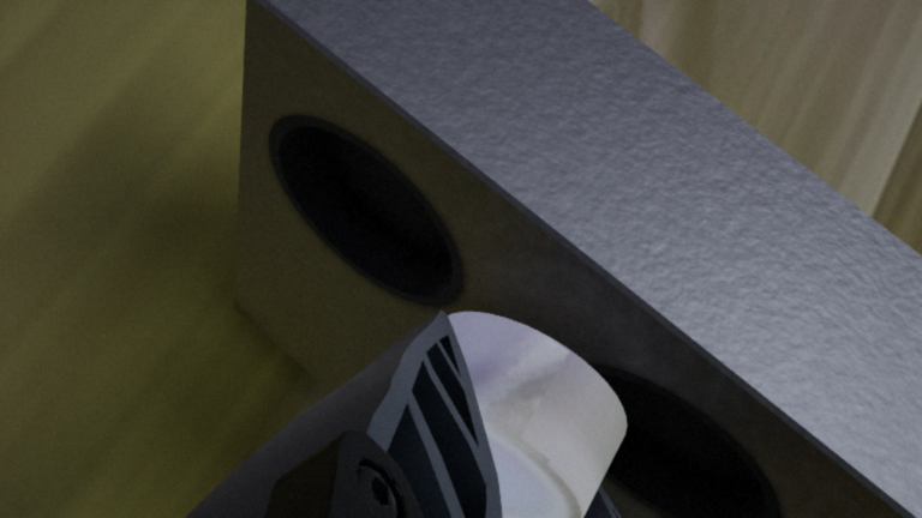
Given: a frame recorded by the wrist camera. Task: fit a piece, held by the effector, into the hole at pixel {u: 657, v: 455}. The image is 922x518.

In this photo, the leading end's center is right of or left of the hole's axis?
Left

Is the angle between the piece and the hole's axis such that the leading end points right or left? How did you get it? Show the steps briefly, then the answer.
Leading end at x=529, y=379
10 mm back along its center line: x=492, y=443
If it were straight, that would be at x=483, y=437
The difference has a component of 10.4 px right
At about 8.18 px/mm, that's 10.4 / 8.18 = 1.3 mm
Its back end leans asin(1.3 / 10) = 7° that way, so its leading end points left
So: Left

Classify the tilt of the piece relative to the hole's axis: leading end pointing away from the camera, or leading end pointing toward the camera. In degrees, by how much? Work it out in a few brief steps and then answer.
If it were straight, the piece would be seen about 66° from end-on
It's seen about 65° from end-on
Its back end leans 66 - 65 = 1° toward the camera, so its leading end points away from the camera
So: Away, 1°

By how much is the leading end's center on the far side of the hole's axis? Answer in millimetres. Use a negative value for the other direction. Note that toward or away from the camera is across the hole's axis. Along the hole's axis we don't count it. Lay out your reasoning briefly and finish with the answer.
Leading end at x=529, y=379, hole at x=657, y=455
Gap along the axis ≈ 5.6 mm
Pushed straight in, it lands at x=553, y=348
Its miss has a component of 24.4 px toward the camera
Scale that way ≈ 3.25 px/mm
Offset = 24.4 / 3.25 = 7.5 mm
So: -7.5
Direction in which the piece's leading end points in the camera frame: [0.49, -0.72, 0.49]
